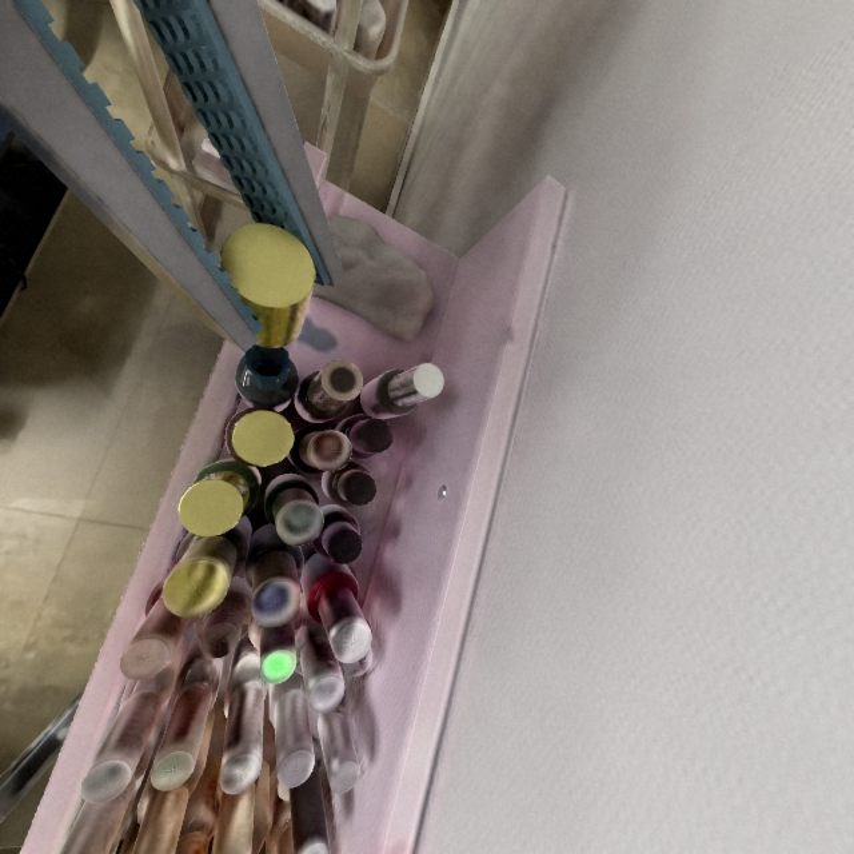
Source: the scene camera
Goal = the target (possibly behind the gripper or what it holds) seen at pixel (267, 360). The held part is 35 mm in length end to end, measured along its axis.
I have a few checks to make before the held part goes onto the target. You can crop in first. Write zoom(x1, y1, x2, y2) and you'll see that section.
zoom(170, 230, 340, 400)
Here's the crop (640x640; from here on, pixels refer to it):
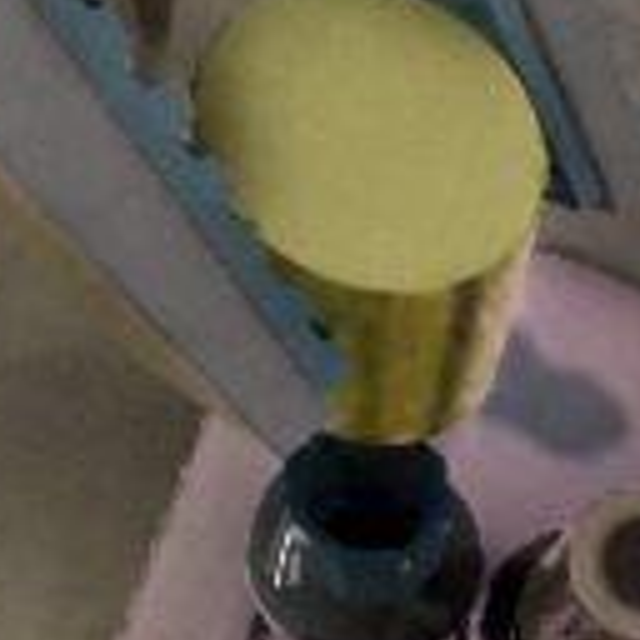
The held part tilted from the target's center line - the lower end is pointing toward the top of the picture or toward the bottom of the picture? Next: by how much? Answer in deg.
1° down
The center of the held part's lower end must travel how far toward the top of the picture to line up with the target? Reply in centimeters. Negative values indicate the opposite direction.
-0.9
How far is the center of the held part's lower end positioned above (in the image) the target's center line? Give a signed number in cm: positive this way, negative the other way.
+0.9
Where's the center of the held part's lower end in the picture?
[374, 327]
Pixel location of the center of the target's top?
[369, 489]
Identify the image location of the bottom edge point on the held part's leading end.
[371, 445]
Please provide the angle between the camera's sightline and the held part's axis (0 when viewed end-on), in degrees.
20
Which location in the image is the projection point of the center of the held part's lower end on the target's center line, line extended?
[369, 433]
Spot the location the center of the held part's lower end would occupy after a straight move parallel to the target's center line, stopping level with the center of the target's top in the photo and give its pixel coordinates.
[373, 398]
